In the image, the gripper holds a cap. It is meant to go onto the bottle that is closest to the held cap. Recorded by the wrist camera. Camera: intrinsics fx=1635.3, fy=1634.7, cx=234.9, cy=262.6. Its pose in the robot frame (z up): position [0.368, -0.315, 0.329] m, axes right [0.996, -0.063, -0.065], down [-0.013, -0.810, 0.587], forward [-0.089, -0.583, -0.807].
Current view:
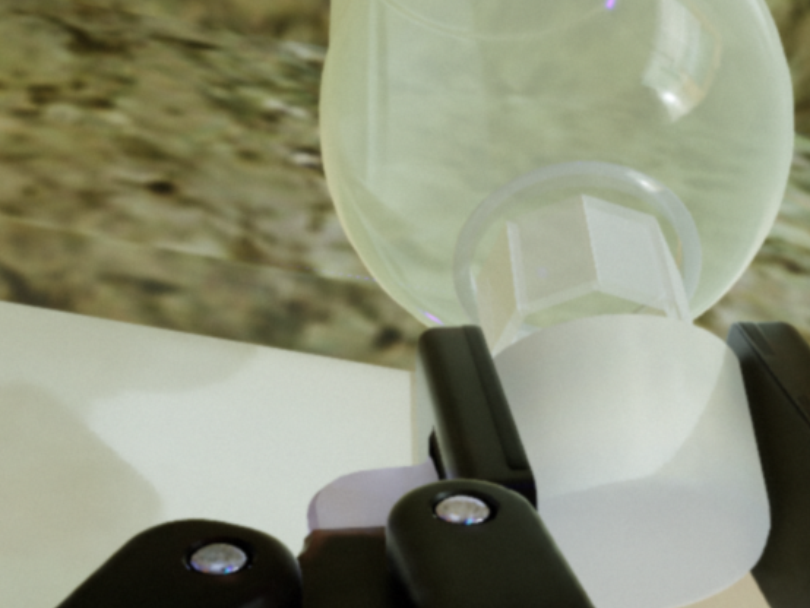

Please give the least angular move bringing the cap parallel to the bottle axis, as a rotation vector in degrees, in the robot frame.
[-15, -2, 0]

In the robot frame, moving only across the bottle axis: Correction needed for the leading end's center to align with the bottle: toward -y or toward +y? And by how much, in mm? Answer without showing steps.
0 mm

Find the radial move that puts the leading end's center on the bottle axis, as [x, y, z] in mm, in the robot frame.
[-0.6, -0.1, 0.0]

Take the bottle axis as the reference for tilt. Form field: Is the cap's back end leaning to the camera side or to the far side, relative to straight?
The back end leans 16° to the far side.

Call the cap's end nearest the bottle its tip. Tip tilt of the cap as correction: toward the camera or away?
As correction, the tip should be tilted 16° away from the camera.
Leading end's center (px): (603, 393)
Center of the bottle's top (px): (592, 365)
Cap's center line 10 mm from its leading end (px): (617, 476)
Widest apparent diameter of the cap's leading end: 276 px
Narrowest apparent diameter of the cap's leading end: 149 px
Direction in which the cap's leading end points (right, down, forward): [0.01, -0.78, 0.63]
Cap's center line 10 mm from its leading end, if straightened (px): (615, 459)
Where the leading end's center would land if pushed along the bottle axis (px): (598, 365)
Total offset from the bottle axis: 1 mm
